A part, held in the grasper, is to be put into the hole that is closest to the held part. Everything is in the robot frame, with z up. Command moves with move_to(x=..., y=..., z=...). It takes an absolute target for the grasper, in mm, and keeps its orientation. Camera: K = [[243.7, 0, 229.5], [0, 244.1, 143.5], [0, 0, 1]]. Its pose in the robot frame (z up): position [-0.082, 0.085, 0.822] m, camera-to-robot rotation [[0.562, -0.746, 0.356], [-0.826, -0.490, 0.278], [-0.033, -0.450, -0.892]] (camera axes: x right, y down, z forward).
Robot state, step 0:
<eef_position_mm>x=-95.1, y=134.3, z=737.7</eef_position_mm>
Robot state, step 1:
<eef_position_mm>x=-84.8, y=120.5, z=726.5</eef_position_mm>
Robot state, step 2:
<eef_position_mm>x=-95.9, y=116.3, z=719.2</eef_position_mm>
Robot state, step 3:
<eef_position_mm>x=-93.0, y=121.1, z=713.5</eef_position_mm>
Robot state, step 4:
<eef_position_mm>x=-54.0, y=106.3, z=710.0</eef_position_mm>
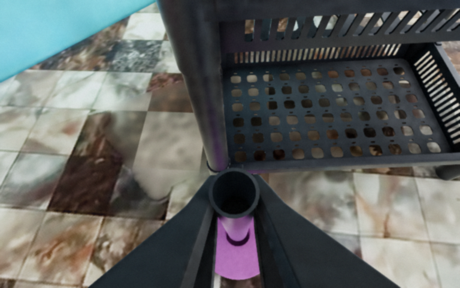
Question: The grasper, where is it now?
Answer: x=-54.0, y=106.3, z=710.0

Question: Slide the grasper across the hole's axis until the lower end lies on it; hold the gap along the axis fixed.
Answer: move_to(x=-55.2, y=105.3, z=710.0)

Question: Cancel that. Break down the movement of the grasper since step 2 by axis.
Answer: x=41.9, y=-10.0, z=-9.2
